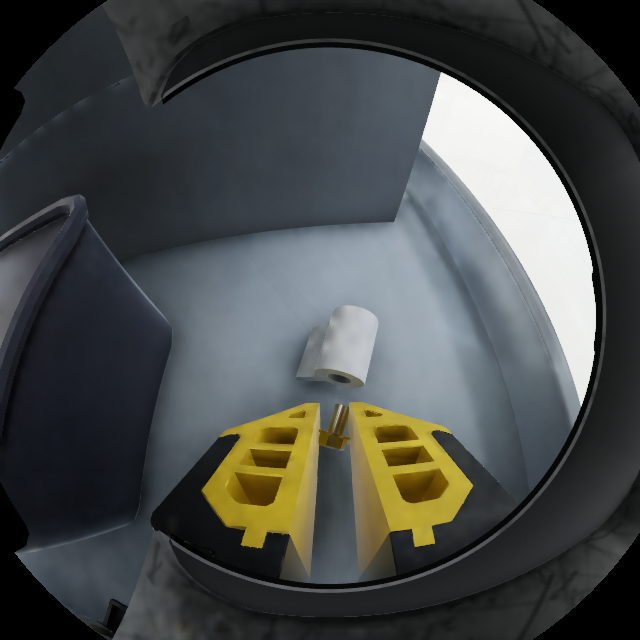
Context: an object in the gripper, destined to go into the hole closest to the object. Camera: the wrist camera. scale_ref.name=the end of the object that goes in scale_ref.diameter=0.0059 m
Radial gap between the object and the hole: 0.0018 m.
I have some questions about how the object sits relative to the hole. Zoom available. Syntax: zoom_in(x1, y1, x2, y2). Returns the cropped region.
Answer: zoom_in(270, 340, 400, 470)
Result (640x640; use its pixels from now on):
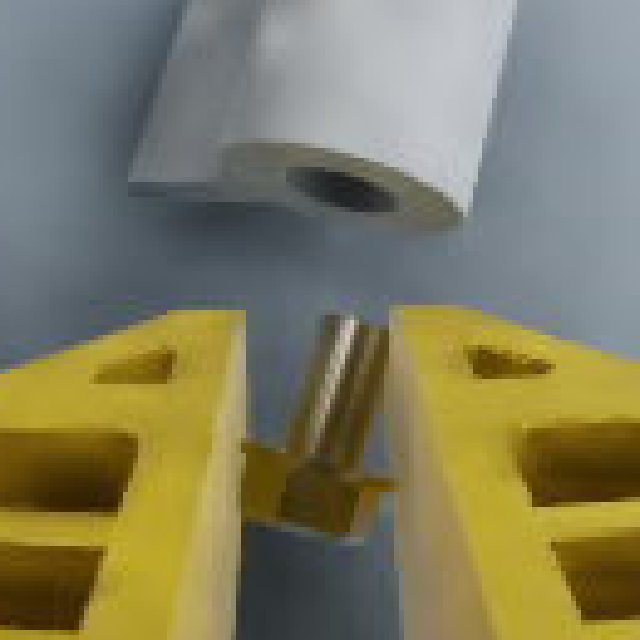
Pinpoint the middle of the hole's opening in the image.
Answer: [340, 191]
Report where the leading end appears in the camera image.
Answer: [359, 324]
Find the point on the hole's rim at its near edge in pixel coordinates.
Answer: [343, 173]
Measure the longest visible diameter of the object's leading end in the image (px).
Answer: 77
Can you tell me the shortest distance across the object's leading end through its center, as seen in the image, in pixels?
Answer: 7
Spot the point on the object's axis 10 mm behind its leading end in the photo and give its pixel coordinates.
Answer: [323, 447]
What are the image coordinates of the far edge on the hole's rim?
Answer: [337, 206]
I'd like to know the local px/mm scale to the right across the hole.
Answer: 12.8
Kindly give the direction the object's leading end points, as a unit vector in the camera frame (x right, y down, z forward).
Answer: [0.28, -0.88, 0.37]
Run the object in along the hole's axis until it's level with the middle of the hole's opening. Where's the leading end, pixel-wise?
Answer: [390, 210]
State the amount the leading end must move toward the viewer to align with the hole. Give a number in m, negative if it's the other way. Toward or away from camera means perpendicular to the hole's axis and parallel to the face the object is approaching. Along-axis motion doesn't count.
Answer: +0.002
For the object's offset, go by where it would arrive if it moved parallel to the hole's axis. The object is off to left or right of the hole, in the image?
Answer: Right
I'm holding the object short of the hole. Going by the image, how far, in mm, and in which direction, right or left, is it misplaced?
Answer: 4 mm, right
